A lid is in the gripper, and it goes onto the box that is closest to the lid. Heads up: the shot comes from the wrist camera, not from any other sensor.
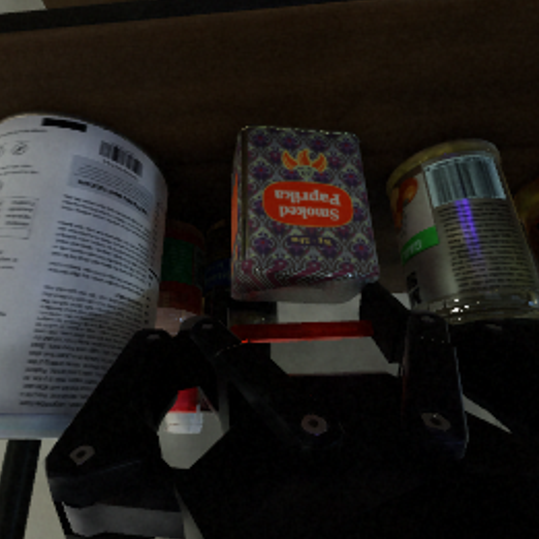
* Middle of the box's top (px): (299, 287)
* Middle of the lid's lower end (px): (293, 326)
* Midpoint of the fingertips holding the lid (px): (291, 296)
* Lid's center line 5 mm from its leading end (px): (294, 336)
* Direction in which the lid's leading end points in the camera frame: [-0.04, -0.98, 0.19]
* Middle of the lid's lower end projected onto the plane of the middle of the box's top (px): (291, 293)

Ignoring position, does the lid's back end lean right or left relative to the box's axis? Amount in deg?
Right, 1 degree

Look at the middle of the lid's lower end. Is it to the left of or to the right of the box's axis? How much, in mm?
Left, 4.1 mm

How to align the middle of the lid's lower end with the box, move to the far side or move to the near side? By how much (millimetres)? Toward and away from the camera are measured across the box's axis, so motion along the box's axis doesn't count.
Unclear from this view: probably between 18.0 mm to the near side and 6.0 mm to the near side. A closer look or another angle would help.

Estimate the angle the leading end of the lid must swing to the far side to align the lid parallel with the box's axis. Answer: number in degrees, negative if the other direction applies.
11

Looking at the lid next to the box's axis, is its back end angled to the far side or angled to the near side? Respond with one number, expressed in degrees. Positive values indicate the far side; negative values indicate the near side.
11
